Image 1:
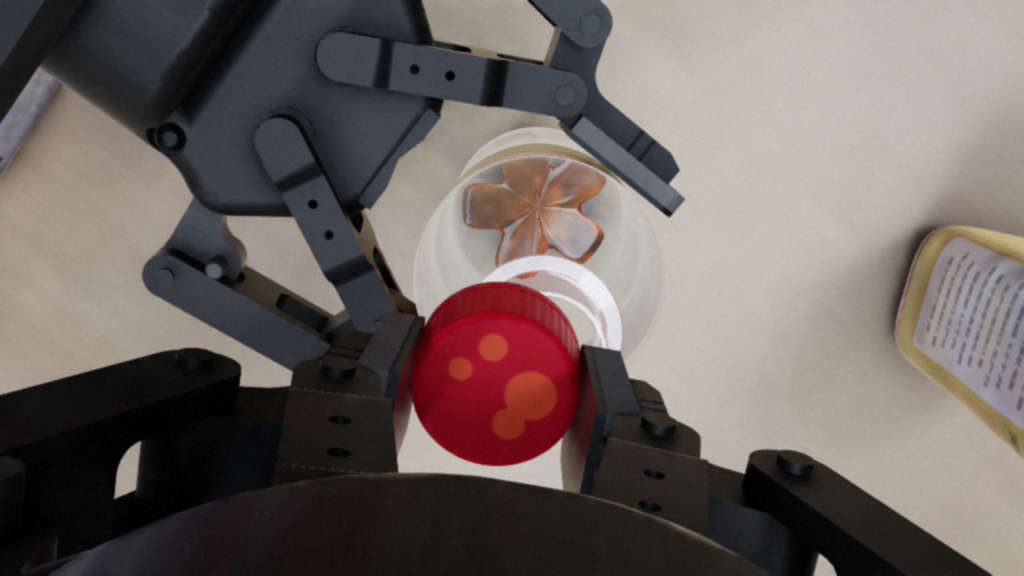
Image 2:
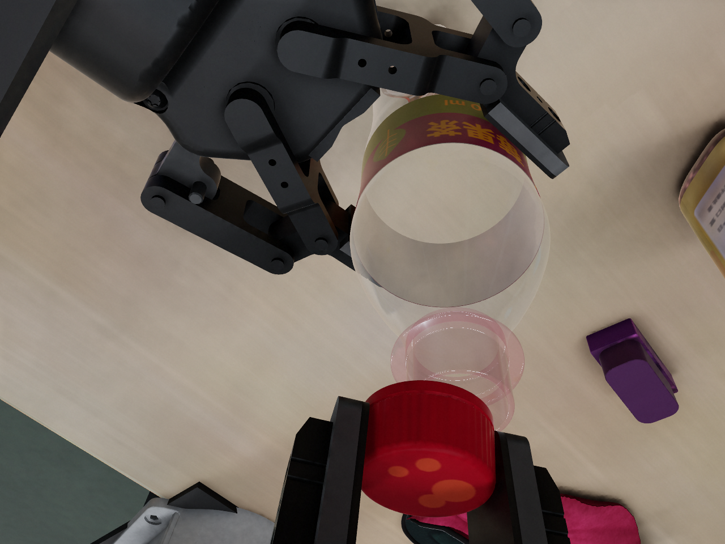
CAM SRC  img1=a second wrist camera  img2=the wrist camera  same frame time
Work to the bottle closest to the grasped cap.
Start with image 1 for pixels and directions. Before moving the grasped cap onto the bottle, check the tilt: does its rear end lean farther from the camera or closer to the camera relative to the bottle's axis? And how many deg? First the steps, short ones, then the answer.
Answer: If it were straight, the grasped cap would be seen about 16° from end-on
It's seen about 23° from end-on
Its rear end leans 23 - 16 = 7° farther from the camera, so its leading end points closer to the camera
So: farther, 7°

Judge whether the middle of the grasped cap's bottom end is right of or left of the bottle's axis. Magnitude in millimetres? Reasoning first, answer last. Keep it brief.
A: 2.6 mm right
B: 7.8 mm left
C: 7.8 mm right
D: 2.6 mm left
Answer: Leading end at (499, 357), bottle at (542, 355)
Gap along the axis ≈ 5.3 mm
Pushed straight on, it lands at (500, 349)
Its miss has a component of 42.0 px left
Scale that way ≈ 5.36 px/mm
Offset = 42.0 / 5.36 = 7.8 mm
So: B
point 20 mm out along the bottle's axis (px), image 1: (541, 386)
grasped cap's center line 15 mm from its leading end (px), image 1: (493, 391)
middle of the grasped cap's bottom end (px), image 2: (426, 420)
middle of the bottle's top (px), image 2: (459, 409)
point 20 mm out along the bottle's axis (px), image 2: (463, 483)
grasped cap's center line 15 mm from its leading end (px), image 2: (423, 482)
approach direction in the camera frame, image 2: [0.09, -0.58, 0.81]
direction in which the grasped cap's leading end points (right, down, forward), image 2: [0.11, -0.67, 0.73]
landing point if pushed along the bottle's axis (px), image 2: (426, 402)
